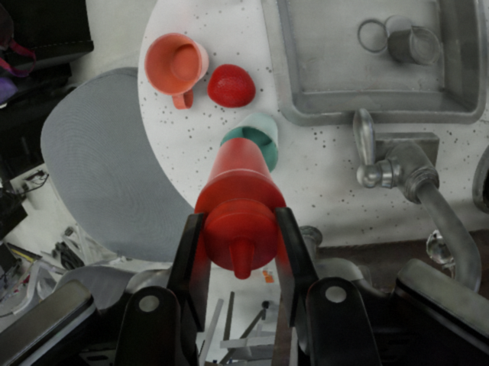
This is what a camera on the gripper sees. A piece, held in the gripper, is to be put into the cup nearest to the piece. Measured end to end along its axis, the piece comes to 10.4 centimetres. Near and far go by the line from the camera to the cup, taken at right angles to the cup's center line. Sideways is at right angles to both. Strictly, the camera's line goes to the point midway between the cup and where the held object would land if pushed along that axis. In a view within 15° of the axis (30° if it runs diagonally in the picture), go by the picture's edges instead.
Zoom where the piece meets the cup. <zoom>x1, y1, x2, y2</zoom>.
<zoom>110, 0, 380, 270</zoom>
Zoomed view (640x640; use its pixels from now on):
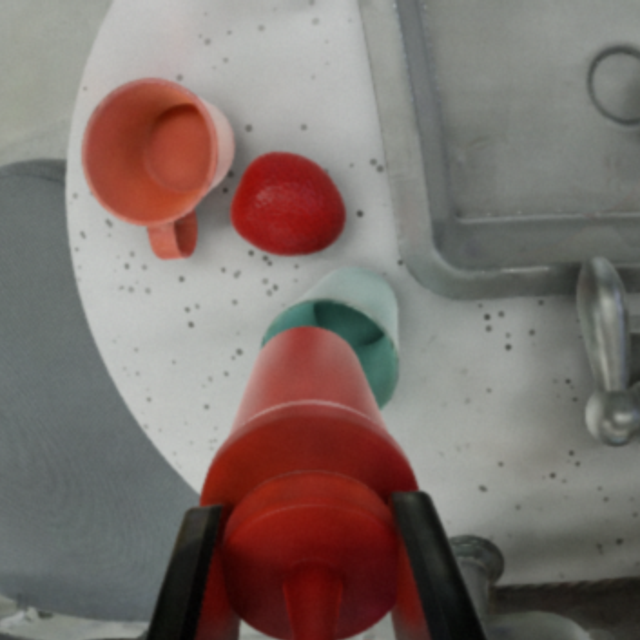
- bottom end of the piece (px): x=306, y=377
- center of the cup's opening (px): x=327, y=367
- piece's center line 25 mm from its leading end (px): x=307, y=410
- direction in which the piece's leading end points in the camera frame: [-0.03, -0.41, 0.91]
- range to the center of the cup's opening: 19.1 cm
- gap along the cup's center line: 29.0 mm
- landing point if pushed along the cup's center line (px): x=325, y=341
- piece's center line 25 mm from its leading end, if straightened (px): x=285, y=419

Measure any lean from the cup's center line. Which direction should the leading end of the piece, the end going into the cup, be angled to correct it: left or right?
right

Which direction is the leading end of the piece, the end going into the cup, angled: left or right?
left

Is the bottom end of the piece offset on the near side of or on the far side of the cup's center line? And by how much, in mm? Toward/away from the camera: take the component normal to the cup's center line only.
8.2 mm to the near side

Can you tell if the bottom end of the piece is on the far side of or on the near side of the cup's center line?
near side

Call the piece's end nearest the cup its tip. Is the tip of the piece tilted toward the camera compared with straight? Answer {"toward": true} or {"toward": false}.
{"toward": false}

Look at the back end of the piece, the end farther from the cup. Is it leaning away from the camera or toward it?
Toward it

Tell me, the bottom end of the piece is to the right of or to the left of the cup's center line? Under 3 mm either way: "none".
left

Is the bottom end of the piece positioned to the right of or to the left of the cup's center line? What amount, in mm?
4.4 mm left
